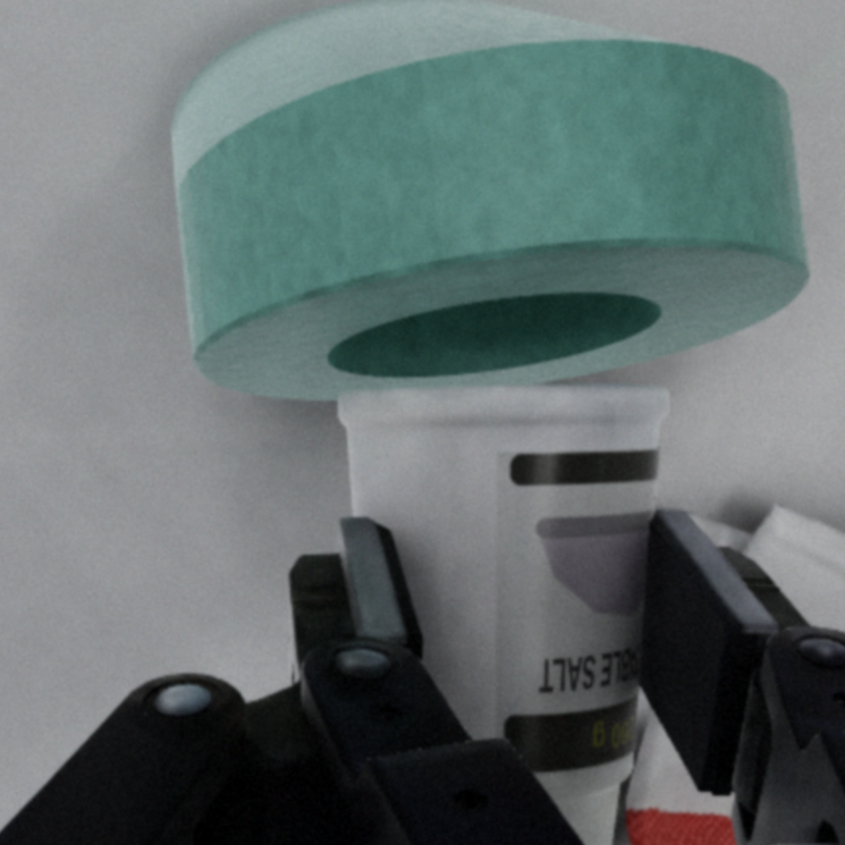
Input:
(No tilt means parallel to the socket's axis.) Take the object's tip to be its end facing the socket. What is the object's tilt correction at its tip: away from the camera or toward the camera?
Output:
The tip needs 9° away from the camera.
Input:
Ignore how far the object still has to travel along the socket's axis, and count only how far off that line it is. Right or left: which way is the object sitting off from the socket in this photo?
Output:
right
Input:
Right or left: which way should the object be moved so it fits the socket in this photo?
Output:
left
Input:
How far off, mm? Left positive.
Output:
-0.6 mm
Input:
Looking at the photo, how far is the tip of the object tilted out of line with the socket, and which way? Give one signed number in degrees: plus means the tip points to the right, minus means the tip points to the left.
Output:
7°
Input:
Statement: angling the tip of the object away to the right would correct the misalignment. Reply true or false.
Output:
false
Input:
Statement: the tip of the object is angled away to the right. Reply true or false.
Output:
true
